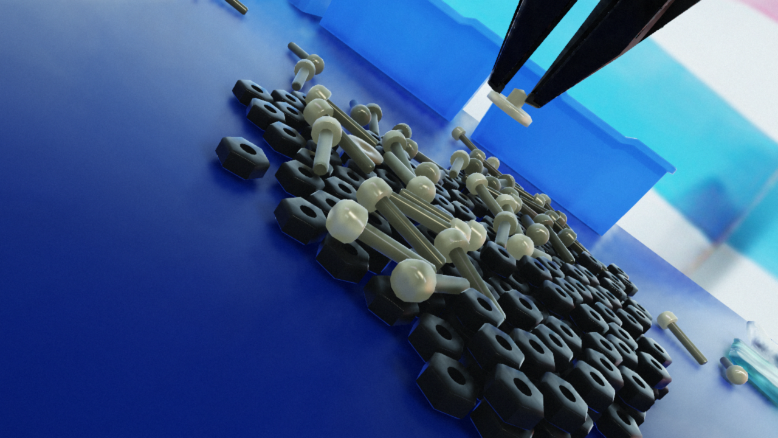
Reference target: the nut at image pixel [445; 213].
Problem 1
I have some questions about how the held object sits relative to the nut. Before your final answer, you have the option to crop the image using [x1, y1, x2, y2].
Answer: [370, 50, 570, 250]
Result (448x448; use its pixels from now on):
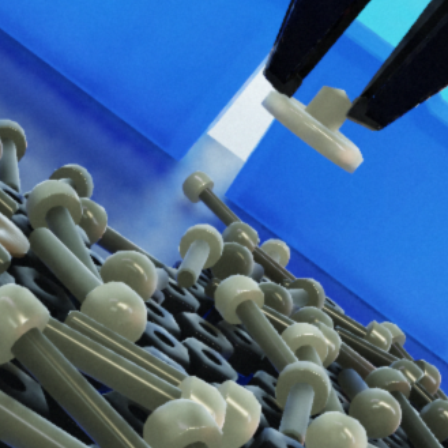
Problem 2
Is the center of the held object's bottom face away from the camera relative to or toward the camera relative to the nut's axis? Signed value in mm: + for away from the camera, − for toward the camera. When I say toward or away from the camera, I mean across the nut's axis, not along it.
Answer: 4.5
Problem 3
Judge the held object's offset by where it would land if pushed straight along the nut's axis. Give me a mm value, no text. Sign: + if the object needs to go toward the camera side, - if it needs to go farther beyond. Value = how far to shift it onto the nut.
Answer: 4.5
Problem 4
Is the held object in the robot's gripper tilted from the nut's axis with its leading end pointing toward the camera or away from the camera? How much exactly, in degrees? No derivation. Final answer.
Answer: 1 deg away
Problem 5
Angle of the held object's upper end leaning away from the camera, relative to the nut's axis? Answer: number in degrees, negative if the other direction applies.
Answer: -1
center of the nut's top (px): (168, 367)
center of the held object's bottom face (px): (306, 138)
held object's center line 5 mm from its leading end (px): (339, 97)
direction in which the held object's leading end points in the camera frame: [-0.57, 0.75, 0.34]
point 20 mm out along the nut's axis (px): (289, 212)
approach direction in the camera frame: [-0.56, 0.76, 0.33]
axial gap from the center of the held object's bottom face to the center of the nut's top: 26.3 mm
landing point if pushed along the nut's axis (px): (150, 339)
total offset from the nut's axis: 5.5 mm
